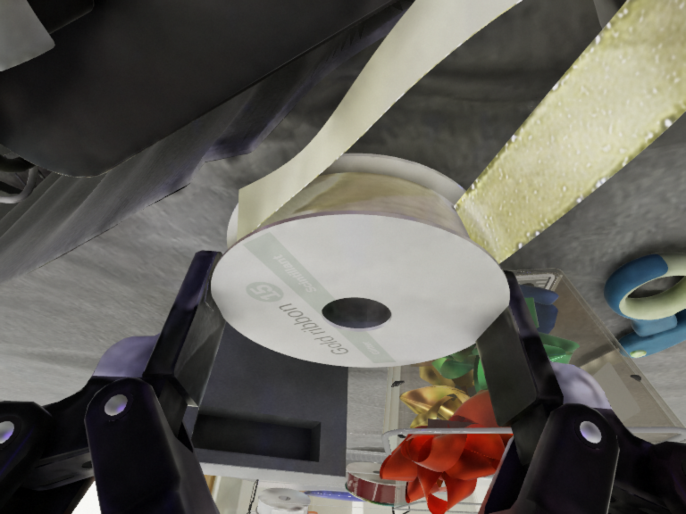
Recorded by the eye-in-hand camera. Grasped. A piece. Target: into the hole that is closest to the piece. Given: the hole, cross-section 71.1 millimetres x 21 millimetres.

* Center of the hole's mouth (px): (260, 433)
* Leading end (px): (314, 338)
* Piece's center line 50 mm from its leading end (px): (367, 271)
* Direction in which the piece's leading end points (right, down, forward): [-0.38, 0.57, 0.73]
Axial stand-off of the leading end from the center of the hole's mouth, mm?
Can't tell exactly when looking along the axis: roughly 82 to 105 mm. A look from the side would help.
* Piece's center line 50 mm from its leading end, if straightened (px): (365, 266)
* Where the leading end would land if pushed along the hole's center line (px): (268, 402)
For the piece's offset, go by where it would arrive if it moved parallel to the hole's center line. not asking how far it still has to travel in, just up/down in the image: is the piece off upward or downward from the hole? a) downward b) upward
b
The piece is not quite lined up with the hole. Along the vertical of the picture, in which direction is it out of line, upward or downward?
Upward
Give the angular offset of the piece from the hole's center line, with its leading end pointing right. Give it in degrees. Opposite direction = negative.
-1
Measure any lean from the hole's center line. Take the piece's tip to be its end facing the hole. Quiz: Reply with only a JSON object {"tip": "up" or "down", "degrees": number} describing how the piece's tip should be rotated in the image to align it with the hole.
{"tip": "down", "degrees": 2}
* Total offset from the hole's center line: 17.2 mm
